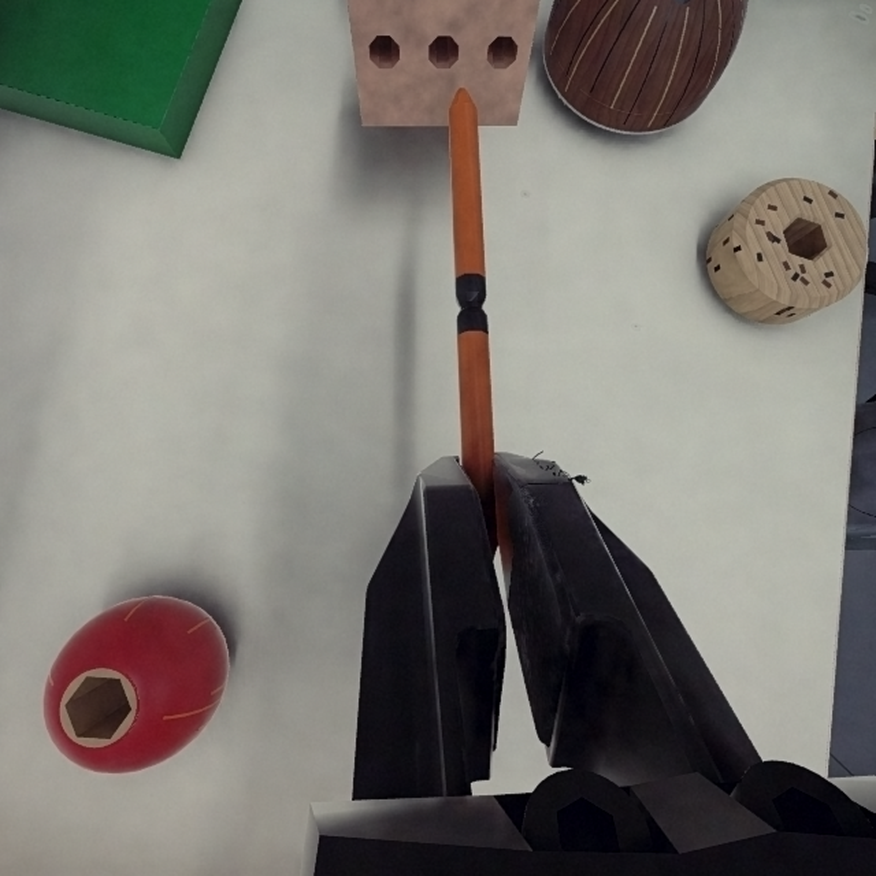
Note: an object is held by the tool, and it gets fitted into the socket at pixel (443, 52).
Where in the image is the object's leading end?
x=461, y=92
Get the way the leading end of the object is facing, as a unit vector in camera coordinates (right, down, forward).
[-0.03, -0.98, 0.19]
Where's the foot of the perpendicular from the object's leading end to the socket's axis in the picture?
x=447, y=115
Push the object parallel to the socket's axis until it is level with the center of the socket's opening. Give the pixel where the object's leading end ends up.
x=456, y=29
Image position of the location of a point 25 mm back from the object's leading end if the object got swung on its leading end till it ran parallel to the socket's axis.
x=468, y=169
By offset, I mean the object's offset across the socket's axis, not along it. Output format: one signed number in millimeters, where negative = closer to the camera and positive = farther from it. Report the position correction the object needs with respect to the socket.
5.0
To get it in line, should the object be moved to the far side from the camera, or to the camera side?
To the far side from the camera, 5.0 mm.
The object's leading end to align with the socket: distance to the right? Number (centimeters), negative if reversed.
-0.37
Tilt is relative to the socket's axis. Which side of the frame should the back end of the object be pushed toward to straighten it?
Right
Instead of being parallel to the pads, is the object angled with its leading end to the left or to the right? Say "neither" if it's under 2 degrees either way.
neither
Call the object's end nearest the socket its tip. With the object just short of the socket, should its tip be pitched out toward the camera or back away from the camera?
Back away from the camera
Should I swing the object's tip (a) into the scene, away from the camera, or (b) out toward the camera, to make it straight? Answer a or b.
a
